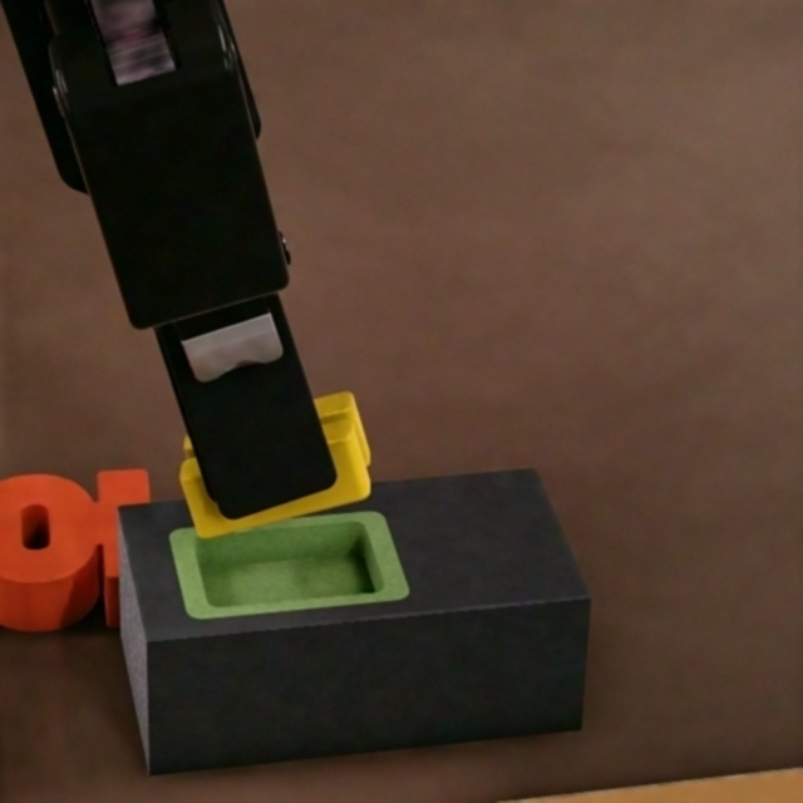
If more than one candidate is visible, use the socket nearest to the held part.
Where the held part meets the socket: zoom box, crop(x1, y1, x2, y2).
crop(70, 310, 440, 680)
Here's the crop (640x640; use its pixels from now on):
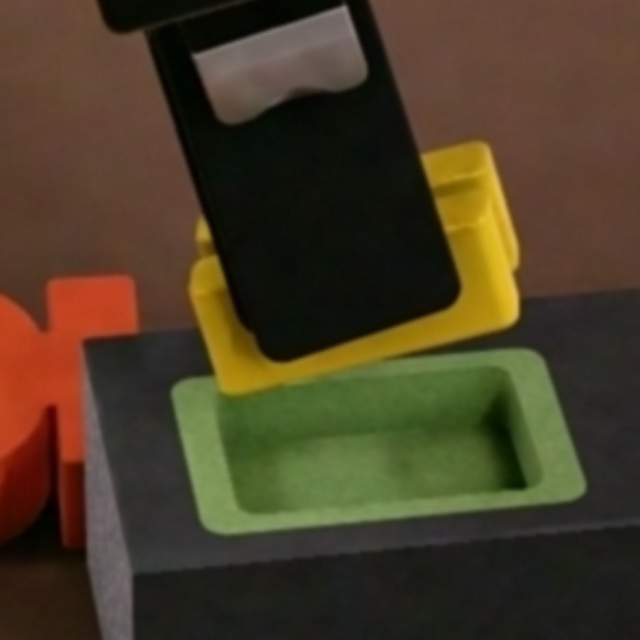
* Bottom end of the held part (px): [372, 320]
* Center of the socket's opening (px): [376, 438]
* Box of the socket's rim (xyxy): [208, 364, 548, 516]
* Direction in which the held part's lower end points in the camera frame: [0.26, 0.89, 0.37]
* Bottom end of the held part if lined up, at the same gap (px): [377, 321]
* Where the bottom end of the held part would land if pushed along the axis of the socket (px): [371, 438]
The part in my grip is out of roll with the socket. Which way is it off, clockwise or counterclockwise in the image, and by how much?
Clockwise, by 9°.
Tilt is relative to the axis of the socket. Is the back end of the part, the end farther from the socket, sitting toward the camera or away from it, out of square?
Away from it
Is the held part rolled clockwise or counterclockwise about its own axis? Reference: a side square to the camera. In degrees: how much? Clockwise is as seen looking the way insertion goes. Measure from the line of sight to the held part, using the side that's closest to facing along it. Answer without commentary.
Clockwise, 8 deg
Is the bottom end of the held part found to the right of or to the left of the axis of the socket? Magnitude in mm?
Left, 0.5 mm
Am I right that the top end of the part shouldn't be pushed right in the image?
No
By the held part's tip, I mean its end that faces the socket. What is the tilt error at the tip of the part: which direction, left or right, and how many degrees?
Right, 16°
